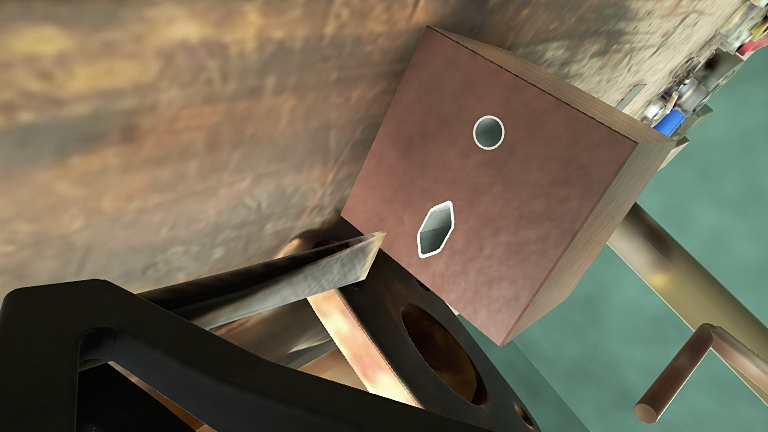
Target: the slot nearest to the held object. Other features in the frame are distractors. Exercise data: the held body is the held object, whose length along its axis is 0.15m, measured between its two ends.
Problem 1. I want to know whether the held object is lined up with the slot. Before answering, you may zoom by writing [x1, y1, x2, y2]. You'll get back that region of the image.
[170, 30, 520, 380]
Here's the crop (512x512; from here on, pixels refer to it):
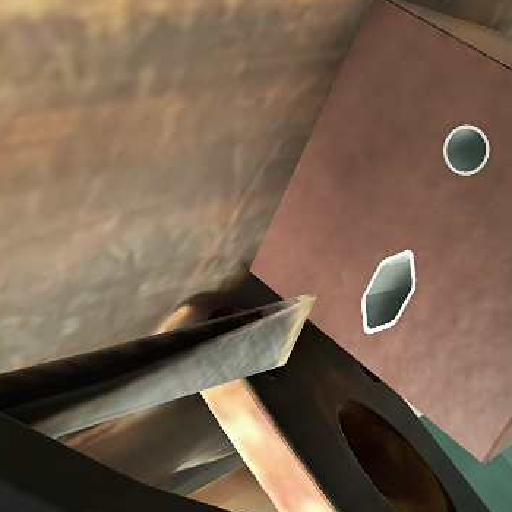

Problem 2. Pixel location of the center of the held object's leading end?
(298, 329)

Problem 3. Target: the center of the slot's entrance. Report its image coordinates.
(388, 292)

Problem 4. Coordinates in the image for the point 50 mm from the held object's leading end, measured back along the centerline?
(77, 392)

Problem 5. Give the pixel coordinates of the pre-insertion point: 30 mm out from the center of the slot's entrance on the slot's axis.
(304, 315)

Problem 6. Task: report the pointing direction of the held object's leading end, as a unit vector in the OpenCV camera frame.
[0.60, -0.12, 0.79]

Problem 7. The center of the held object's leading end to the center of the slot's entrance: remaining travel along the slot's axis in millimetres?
27 mm

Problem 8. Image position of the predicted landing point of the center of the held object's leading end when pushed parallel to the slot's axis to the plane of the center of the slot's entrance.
(372, 307)

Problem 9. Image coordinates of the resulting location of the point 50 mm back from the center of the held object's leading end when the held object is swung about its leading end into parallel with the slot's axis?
(83, 391)

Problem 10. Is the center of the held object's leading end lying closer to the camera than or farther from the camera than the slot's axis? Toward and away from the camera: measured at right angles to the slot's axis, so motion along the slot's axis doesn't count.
farther

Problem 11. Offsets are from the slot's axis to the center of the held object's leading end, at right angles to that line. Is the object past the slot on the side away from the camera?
Yes

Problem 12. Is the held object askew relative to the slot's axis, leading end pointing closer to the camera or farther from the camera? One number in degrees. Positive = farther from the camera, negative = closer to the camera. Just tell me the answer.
-1

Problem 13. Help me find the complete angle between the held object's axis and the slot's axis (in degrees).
1 degree
